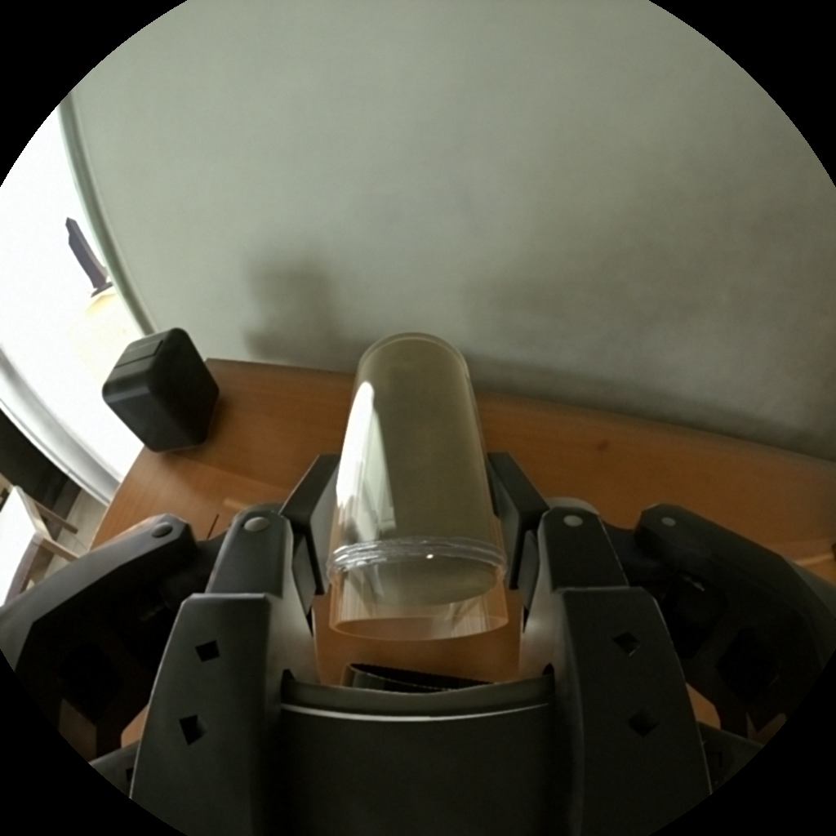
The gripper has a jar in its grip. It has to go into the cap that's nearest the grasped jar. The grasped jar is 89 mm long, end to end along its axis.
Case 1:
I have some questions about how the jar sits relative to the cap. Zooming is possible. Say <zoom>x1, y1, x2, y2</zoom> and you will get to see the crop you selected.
<zoom>130, 230, 630, 730</zoom>
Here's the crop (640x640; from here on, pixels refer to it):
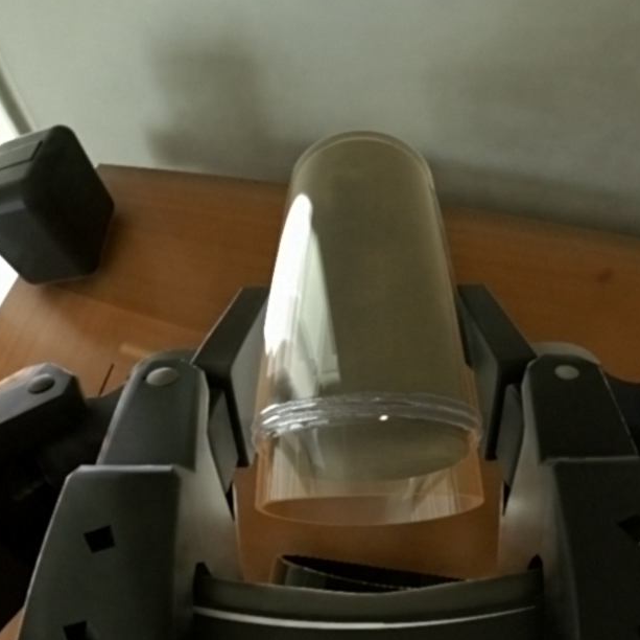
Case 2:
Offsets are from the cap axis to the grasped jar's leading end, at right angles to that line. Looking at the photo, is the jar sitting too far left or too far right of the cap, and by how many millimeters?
Too far left, 4.0 mm
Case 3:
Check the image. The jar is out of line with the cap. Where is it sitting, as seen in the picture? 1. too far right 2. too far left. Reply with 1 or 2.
2
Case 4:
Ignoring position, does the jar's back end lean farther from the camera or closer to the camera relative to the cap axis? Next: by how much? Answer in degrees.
farther, 5°
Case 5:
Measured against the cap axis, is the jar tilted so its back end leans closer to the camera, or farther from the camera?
farther
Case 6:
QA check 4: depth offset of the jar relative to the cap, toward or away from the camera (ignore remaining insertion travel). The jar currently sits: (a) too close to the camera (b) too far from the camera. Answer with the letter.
a
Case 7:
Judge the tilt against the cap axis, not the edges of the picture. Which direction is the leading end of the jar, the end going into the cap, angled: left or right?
right
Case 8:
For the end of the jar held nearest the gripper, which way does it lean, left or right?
left
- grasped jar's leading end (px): [369, 513]
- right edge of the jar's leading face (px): [480, 504]
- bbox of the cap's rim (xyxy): [281, 554, 480, 589]
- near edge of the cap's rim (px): [380, 585]
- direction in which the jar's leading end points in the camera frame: [0.03, 0.71, -0.71]
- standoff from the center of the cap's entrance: 12.7 mm
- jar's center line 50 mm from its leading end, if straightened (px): [407, 282]
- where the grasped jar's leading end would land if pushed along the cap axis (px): [357, 580]
